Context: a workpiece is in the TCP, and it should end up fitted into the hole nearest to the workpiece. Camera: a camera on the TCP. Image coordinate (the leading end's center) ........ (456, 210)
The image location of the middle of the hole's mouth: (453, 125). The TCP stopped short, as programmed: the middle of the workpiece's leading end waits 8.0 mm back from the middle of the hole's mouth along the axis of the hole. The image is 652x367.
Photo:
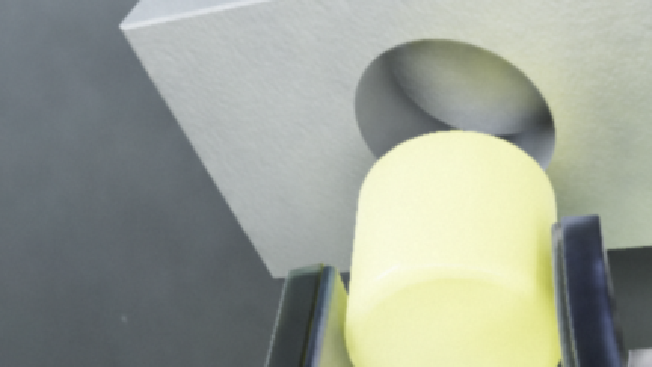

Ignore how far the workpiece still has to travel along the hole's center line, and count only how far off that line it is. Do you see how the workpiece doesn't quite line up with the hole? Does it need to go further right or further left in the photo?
It needs to go further left.

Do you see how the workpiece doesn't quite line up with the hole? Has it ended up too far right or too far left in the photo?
It's ended up too far right.

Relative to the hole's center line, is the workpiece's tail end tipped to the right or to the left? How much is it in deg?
Right, 12°

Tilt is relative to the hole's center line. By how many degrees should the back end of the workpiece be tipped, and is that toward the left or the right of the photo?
12°, toward the left.

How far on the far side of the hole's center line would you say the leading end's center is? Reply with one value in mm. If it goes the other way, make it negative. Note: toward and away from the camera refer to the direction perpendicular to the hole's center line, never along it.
9.2

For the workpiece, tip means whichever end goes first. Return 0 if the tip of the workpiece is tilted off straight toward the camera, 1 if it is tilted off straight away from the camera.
1

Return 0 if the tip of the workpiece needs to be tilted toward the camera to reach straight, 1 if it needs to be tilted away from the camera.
0
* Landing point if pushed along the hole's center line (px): (469, 176)
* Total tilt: 14°
